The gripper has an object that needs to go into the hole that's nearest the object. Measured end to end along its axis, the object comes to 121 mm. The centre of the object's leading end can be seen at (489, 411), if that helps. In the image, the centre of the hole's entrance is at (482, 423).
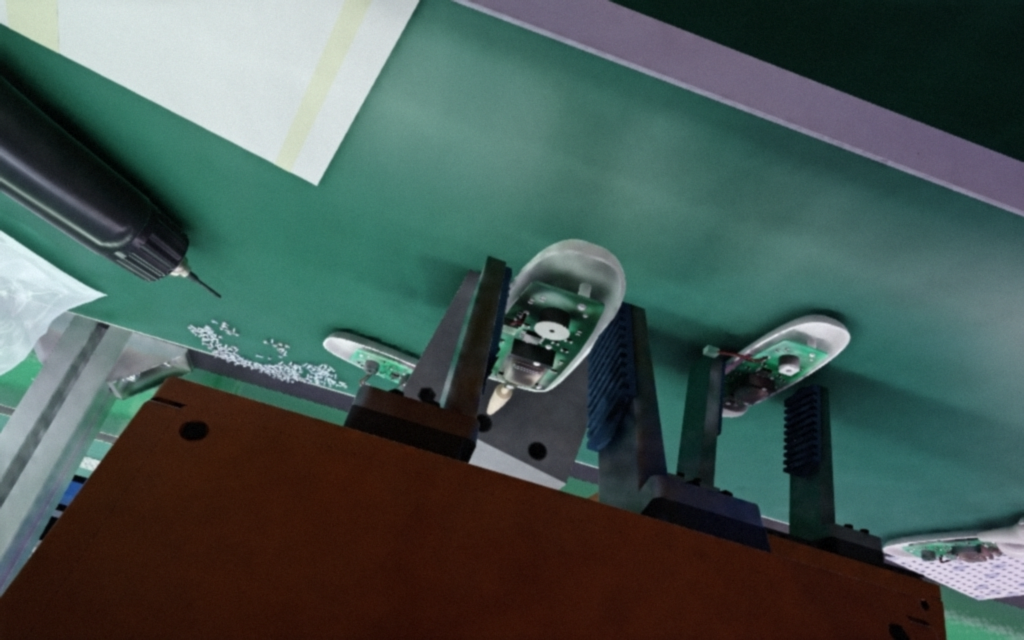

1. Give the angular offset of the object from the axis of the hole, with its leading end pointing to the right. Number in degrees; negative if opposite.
0
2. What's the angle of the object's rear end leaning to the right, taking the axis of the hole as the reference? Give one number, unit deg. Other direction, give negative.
0
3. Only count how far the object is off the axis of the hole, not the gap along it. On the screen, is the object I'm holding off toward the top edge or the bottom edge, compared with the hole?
top
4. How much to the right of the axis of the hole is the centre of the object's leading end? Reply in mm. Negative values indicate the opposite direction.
1.0
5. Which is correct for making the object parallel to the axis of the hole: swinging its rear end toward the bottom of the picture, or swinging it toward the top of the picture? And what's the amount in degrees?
0°
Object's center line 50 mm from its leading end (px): (521, 365)
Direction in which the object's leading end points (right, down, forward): [-0.25, 0.45, 0.86]
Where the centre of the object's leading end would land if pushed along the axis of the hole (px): (484, 419)
